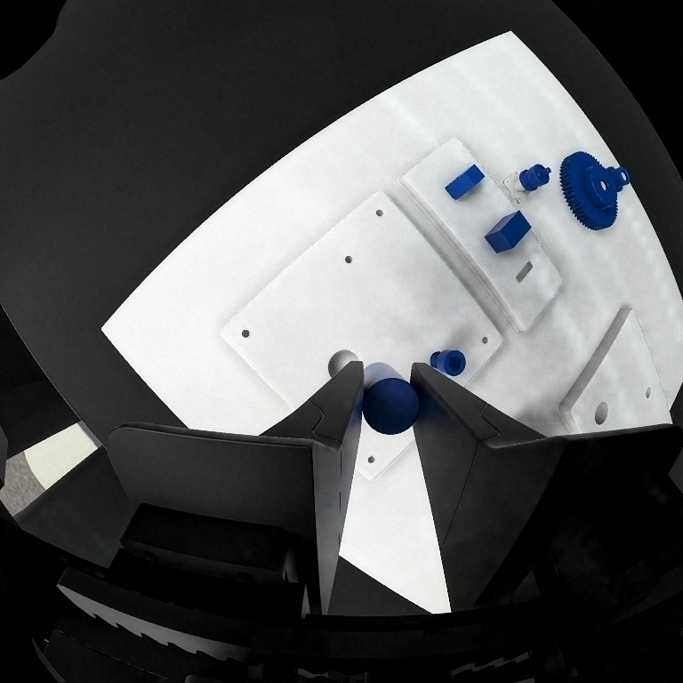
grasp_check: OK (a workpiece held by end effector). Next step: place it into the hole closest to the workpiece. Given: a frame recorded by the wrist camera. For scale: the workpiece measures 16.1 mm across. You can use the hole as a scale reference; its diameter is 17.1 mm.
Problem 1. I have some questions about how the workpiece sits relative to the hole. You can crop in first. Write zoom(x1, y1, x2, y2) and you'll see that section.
zoom(290, 300, 470, 480)
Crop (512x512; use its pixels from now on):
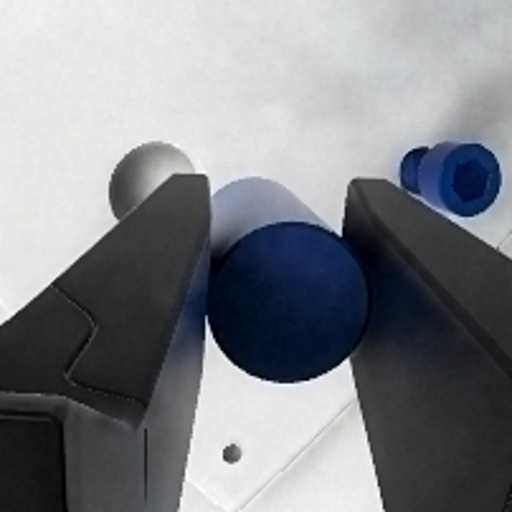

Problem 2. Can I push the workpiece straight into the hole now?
No. Tilt the workpiece's rear end 12° right, pivoting on its leading end. Shift the workpiece 7.7 mm left and 2.6 mm up in the image. Then guide it straight in.

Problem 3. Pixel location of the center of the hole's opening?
(159, 191)

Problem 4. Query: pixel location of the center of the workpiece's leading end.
(253, 232)

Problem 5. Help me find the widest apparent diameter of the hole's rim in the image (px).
100 px

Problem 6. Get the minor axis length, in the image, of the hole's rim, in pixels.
97 px

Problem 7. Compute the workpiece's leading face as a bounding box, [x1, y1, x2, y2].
[197, 177, 308, 286]

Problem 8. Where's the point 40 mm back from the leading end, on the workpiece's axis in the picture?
(280, 286)

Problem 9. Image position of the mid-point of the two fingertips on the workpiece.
(261, 220)

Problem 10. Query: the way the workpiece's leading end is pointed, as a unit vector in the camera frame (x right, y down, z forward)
[0.03, -0.03, 1.00]

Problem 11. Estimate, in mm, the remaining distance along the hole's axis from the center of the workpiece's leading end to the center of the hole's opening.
Can't tell exactly from nearly end-on: probably 24 to 42 mm. A look from the side would settle it.

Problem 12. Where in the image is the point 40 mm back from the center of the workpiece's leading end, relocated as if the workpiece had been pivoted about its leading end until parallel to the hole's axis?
(360, 288)

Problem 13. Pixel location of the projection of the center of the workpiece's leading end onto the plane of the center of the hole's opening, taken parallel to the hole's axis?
(202, 205)
